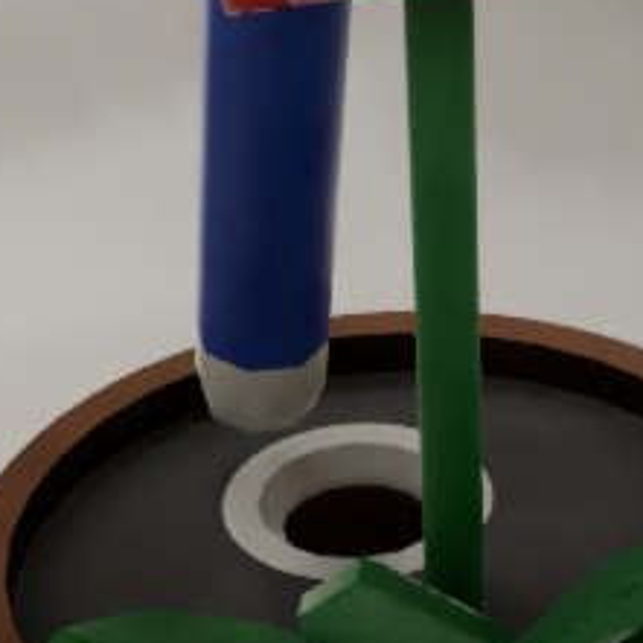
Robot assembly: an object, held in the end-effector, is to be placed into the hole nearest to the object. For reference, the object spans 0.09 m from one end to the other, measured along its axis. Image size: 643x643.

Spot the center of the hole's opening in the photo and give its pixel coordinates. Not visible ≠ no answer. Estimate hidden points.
(356, 498)
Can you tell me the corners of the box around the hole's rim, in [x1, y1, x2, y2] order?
[264, 447, 449, 553]
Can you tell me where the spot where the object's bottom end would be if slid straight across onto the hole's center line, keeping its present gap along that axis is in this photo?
(353, 435)
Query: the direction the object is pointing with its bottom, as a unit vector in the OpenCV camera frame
[-0.01, 0.72, 0.69]
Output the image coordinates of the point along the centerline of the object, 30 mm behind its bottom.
(273, 78)
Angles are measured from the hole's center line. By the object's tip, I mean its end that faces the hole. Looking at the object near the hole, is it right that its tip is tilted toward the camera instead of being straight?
No
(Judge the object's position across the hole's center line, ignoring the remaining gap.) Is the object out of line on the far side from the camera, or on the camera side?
On the far side from the camera, 6 mm.
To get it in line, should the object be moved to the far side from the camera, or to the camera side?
To the camera side, 6 mm.
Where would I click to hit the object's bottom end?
(258, 400)
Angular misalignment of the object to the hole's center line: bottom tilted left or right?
Left
